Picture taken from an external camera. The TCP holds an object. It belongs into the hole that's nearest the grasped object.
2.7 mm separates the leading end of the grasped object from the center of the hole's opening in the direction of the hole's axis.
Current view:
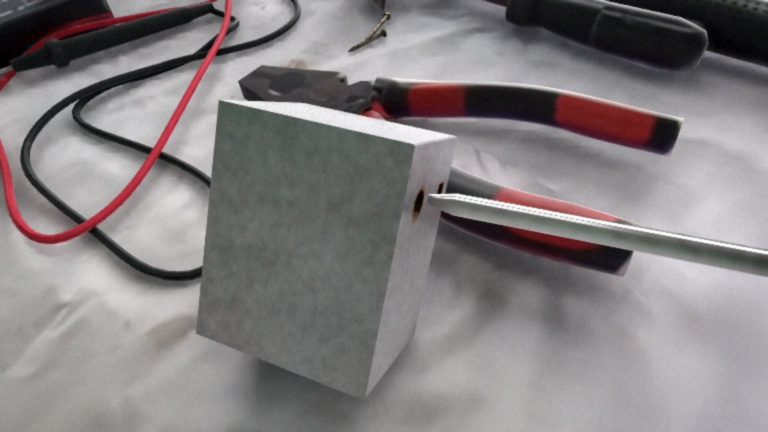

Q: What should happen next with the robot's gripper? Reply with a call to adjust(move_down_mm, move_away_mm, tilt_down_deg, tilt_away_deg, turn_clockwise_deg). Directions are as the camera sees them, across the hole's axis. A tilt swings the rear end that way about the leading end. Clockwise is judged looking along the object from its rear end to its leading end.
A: adjust(1.7, 2.5, 4, 3, 0)
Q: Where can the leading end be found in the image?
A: [429, 199]
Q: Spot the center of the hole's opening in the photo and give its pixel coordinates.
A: [418, 204]
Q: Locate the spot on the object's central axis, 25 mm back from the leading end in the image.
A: [542, 220]
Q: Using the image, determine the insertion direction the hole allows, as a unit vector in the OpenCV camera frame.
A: [-0.92, -0.25, 0.30]
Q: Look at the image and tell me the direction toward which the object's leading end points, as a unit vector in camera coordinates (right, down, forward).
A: [-0.92, -0.19, 0.35]
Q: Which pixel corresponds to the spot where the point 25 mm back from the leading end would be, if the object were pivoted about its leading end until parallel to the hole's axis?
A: [540, 228]
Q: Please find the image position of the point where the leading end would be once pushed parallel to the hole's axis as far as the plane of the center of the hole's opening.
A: [417, 196]
